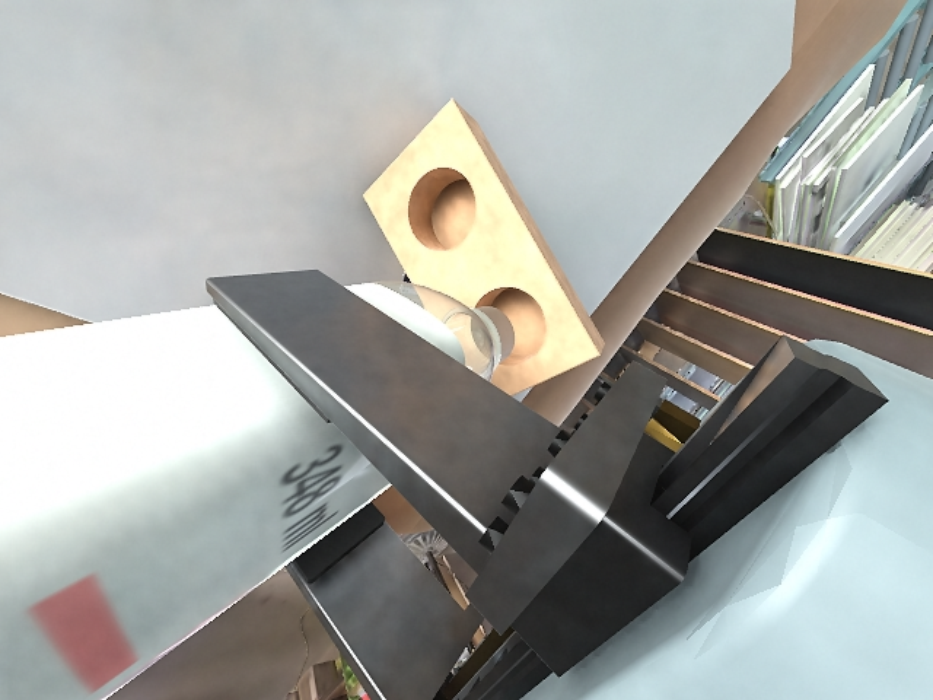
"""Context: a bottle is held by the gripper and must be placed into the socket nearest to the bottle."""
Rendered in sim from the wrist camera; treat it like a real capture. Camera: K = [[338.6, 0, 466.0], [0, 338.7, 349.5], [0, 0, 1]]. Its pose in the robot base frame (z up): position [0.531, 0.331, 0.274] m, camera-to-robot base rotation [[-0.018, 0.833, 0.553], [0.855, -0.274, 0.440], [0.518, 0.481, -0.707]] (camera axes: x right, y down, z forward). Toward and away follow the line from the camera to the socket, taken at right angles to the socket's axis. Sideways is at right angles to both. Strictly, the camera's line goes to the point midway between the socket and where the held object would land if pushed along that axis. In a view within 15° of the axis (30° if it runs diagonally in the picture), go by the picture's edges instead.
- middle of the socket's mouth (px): (506, 327)
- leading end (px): (488, 335)
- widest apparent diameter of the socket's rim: 79 px
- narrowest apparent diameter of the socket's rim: 75 px
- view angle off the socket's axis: 21°
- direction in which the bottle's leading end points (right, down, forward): [0.59, -0.26, 0.77]
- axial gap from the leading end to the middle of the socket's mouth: 6 mm
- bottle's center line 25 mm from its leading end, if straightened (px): (470, 343)
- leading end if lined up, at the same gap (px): (502, 328)
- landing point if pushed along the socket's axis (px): (492, 333)
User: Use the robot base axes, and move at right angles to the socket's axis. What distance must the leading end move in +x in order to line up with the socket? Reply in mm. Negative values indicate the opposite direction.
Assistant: -5
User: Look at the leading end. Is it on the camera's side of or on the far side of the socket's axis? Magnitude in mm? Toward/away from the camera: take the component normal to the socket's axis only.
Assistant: 9 mm to the far side
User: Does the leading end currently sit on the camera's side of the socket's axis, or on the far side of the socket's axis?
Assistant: far side
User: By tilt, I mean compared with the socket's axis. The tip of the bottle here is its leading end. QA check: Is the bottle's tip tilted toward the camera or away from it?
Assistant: The tip is tilted 11° toward the camera.
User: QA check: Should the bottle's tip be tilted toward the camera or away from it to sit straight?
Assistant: The tip should be tilted 11° away from the camera.
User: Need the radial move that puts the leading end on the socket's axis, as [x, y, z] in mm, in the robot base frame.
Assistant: [-5.3, 5.3, 5.4]
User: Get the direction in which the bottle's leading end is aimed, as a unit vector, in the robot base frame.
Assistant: [0.20, 0.91, -0.37]
